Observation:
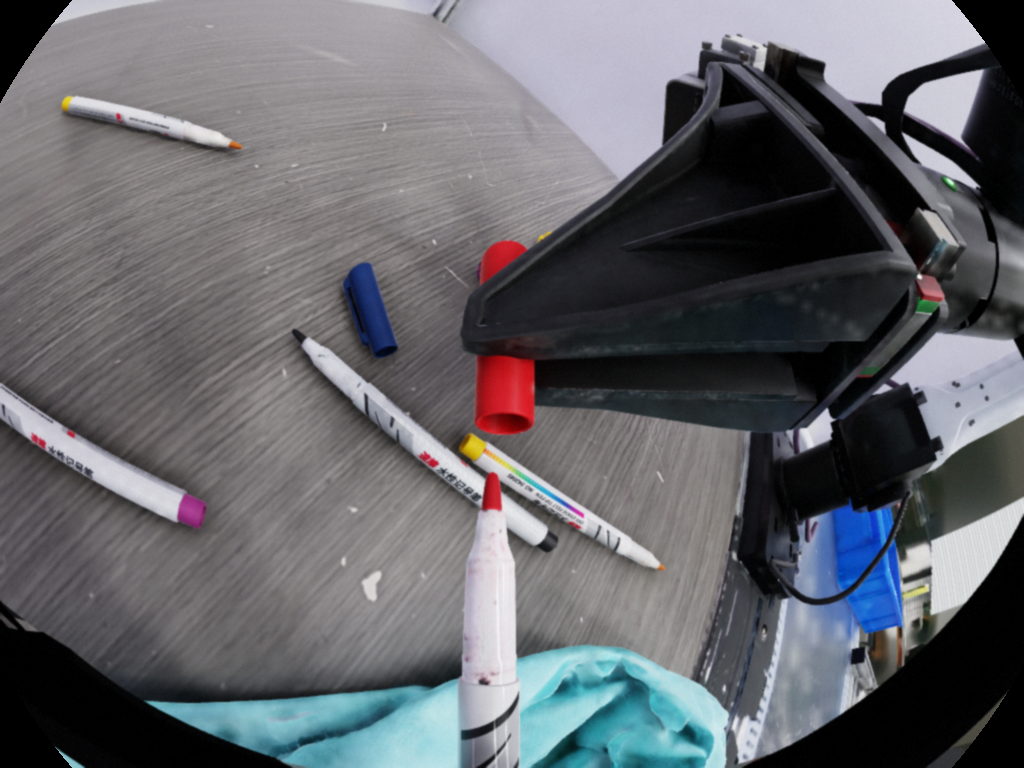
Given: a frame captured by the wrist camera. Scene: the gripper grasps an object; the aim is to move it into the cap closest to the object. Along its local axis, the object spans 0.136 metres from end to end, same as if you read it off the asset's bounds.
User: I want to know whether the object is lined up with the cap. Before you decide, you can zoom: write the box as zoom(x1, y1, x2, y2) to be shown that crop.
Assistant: zoom(310, 360, 630, 680)
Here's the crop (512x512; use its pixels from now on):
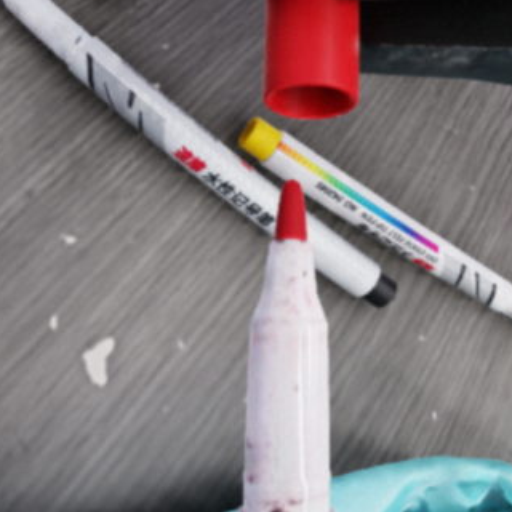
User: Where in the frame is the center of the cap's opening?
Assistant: (310, 103)
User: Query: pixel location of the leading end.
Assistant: (292, 180)
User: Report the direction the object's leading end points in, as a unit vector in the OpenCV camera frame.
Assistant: [0.01, -0.88, 0.48]
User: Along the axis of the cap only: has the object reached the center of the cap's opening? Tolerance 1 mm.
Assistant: no
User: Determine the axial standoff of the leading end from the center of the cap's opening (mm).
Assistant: 8.4 mm
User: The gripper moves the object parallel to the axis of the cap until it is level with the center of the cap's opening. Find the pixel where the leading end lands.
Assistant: (294, 109)
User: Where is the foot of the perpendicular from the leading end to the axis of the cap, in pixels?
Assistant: (309, 175)
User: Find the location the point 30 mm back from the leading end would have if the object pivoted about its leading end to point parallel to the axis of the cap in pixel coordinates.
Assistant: (286, 455)
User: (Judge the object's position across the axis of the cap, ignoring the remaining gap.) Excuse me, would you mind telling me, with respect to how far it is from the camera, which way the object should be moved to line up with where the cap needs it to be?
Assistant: Nearer the camera
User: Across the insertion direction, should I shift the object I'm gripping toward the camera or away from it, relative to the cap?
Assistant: I should shift it toward the camera.
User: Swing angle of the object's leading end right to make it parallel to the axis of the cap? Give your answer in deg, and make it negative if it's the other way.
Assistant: 0
